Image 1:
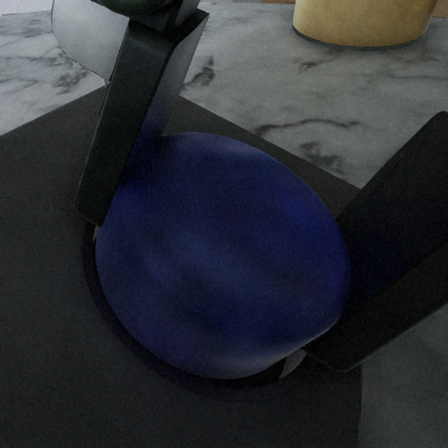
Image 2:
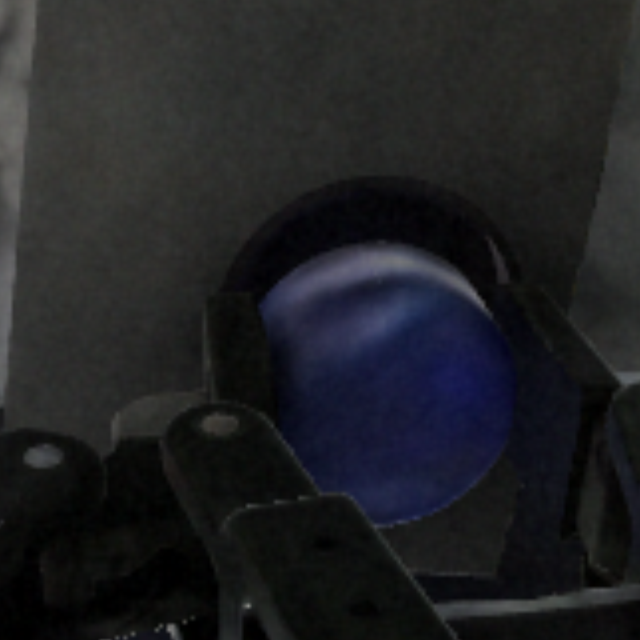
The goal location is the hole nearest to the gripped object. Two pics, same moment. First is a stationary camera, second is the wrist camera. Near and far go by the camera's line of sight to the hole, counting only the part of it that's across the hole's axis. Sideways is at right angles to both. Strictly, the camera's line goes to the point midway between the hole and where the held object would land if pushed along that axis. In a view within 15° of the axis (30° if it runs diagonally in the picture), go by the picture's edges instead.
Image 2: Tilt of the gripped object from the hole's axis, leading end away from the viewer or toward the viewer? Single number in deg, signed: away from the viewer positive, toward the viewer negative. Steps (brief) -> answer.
Leading end at [365, 361]
10 mm back along its center line: [377, 396]
If it were straight, that would be at [375, 392]
The difference has a component of 4.4 px away from the viewer
At about 6.25 px/mm, that's 4.4 / 6.25 = 0.7 mm
Its back end leans asin(0.7 / 10) = 4° that way, so its leading end points toward the viewer
Final answer: -4
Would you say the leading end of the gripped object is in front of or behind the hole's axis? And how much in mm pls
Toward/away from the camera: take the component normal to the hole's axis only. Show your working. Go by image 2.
Image 2: leading end at [365, 361], hole at [372, 330]
Image 1: leading end at [197, 259], hole at [202, 258]
Let g be the gap along the axis, d the offset away from image 2's camera, and s the offset to the right in image 2
s ≈ -2.4 mm
In image 2 it looks 4.0 mm out along the axis: 0.43 g + 0.9 d + 0.01 s = 4.0
In image 1 it looks -0.7 mm out along the axis: 0.69 g - 0.64 d + 0.34 s = -0.7
Solving: g = 3.0 mm, d = 3.0 mm
Final answer: behind, 3.0 mm
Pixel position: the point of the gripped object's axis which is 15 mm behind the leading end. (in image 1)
[231, 209]
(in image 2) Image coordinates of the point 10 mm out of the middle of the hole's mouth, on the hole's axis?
[382, 359]
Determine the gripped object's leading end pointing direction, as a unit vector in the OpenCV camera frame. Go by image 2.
[0.02, -0.37, 0.93]
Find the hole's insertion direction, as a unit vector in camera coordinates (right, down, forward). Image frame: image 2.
[0.06, -0.32, 0.95]
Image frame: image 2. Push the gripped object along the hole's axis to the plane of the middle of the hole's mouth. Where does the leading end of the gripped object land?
[362, 353]
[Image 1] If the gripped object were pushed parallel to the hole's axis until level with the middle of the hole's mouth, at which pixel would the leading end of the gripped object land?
[191, 269]
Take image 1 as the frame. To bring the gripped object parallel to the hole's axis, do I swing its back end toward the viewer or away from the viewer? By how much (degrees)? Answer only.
away, 3°
